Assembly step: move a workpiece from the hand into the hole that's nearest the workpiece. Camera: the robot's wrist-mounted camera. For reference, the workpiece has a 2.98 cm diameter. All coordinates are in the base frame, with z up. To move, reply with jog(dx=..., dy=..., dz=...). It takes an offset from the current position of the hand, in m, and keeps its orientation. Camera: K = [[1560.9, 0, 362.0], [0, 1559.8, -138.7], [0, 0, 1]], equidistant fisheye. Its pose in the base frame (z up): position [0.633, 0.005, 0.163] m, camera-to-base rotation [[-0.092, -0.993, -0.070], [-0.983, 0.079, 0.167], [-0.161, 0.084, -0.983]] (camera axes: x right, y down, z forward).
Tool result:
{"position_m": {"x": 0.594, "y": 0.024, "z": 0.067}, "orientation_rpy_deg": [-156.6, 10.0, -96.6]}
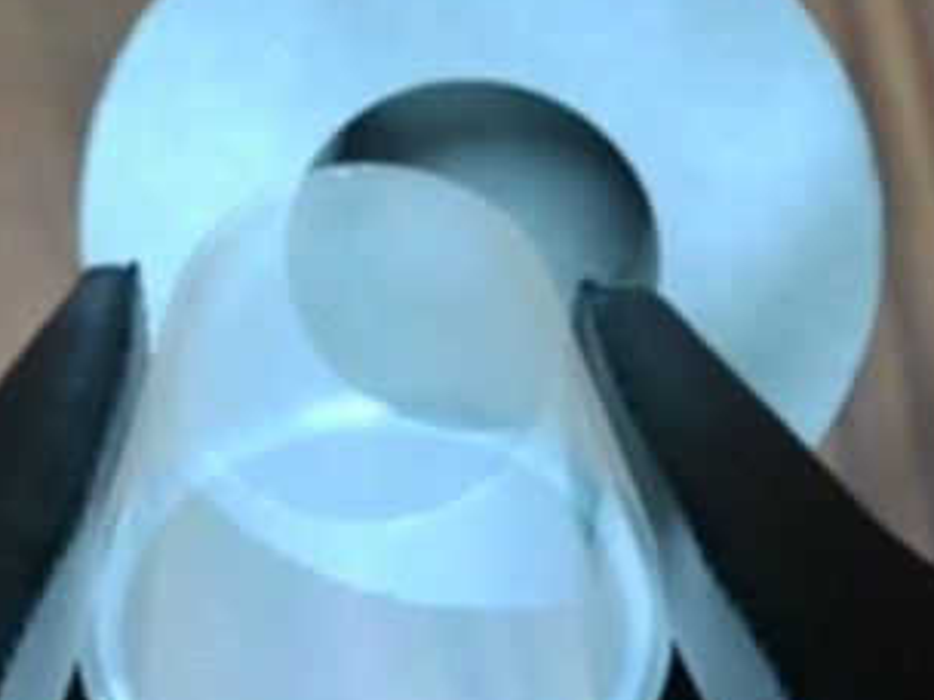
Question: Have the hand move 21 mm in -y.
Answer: jog(dx=0.000, dy=-0.021, dz=0.000)
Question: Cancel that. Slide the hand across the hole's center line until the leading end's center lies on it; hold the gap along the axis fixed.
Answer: jog(dx=0.002, dy=-0.007, dz=0.000)
